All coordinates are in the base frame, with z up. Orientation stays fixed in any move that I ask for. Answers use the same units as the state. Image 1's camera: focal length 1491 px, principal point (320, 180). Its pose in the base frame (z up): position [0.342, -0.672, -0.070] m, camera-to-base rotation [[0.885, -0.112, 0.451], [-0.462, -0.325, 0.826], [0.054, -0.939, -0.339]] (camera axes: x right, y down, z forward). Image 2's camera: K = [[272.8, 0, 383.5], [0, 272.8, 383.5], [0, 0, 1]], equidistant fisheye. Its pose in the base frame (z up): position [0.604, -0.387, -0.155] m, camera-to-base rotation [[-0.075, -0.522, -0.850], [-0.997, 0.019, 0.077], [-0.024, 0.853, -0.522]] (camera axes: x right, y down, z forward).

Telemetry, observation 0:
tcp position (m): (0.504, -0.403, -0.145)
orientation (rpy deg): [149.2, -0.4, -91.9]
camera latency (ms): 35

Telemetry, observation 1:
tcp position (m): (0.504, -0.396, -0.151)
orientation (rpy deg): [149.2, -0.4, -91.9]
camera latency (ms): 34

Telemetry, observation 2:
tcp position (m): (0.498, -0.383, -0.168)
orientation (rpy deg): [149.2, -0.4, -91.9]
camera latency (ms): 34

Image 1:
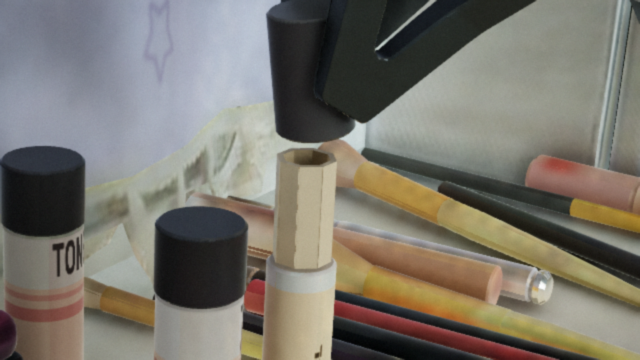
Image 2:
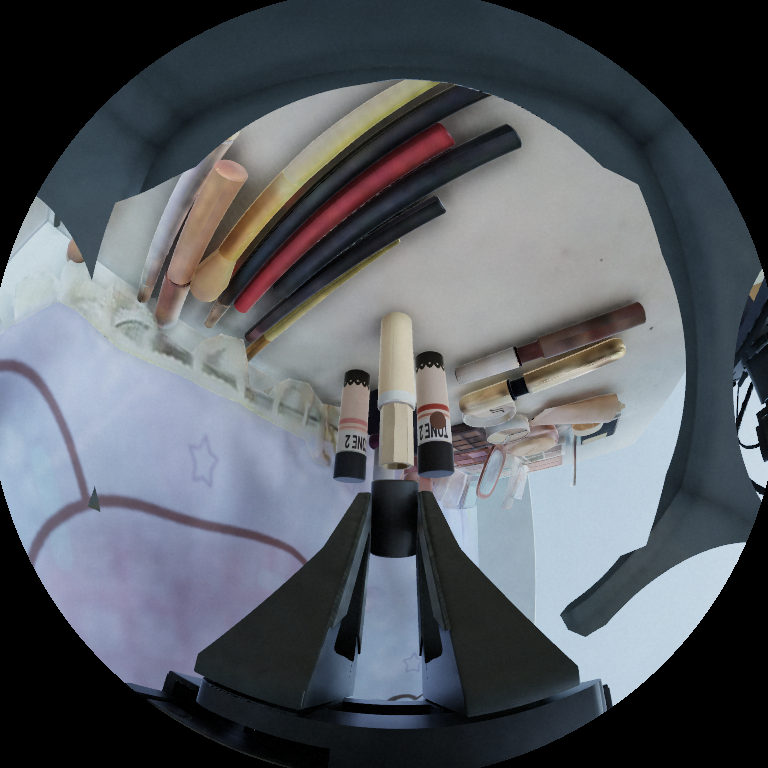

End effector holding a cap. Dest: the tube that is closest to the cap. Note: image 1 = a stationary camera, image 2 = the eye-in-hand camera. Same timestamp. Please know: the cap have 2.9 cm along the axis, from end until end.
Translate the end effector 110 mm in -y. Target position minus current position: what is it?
(0.000, -0.110, 0.000)
